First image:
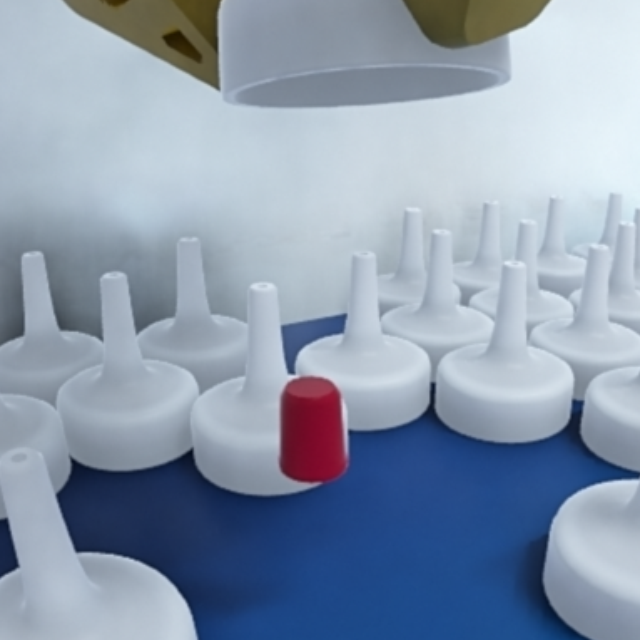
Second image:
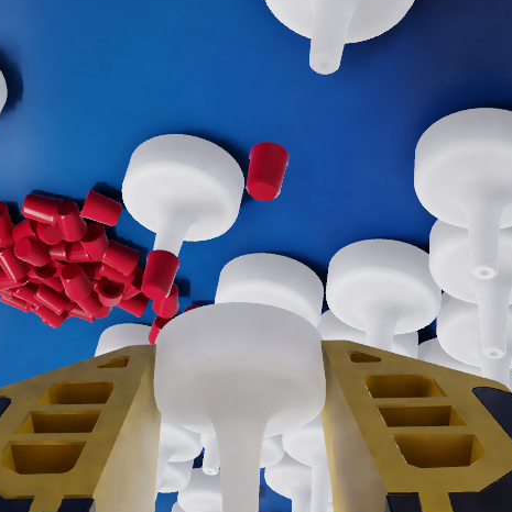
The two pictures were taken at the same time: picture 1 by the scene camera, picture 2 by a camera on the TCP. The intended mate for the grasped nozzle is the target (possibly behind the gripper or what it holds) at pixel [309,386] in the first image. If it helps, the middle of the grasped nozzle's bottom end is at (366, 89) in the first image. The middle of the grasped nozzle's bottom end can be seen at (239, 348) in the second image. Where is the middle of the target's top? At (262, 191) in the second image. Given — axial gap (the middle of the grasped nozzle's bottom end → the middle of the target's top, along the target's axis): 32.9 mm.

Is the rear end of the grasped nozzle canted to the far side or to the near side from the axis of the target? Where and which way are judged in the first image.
far side
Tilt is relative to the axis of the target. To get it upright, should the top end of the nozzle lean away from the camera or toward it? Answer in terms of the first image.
toward
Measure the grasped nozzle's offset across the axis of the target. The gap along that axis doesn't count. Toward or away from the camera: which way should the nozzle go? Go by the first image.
Toward the camera
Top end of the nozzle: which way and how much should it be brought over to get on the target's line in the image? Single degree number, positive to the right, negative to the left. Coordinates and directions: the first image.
5°
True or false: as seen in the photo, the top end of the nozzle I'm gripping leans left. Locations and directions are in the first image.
True
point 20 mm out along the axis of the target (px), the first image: (307, 212)
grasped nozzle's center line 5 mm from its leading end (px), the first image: (364, 45)
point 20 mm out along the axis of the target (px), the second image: (247, 268)
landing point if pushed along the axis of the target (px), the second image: (264, 217)
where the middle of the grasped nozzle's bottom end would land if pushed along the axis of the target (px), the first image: (361, 367)
